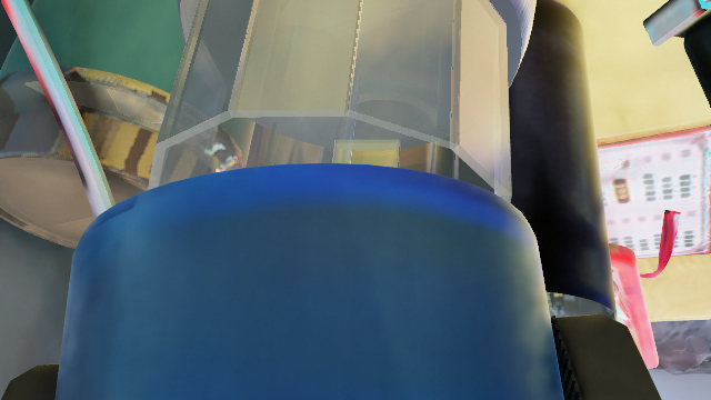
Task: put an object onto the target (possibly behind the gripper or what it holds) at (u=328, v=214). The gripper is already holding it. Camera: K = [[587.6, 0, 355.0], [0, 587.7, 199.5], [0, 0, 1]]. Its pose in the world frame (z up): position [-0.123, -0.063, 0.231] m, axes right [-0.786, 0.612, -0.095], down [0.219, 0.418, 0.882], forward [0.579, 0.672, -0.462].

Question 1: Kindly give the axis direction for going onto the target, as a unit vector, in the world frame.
[0.00, 0.00, -1.00]
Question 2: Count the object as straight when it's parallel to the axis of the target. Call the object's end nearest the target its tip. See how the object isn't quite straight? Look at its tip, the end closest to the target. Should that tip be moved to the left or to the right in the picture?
Right
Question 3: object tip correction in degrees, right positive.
9
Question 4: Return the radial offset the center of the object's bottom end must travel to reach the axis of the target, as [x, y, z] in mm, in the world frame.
[1.1, 3.2, 0.0]
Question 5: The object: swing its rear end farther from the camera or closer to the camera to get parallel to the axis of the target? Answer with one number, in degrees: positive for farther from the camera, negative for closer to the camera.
-1
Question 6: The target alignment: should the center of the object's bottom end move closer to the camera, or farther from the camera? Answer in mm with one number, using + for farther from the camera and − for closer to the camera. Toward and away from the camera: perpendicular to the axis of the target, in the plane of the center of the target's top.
3.1
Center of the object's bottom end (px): (312, 267)
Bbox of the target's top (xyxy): [148, 108, 510, 277]
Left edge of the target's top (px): (149, 191)
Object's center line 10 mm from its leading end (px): (314, 336)
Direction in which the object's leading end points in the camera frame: [-0.06, -0.90, 0.43]
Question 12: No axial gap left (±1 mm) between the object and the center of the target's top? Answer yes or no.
No
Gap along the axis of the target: 10.3 mm
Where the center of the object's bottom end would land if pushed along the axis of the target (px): (320, 204)
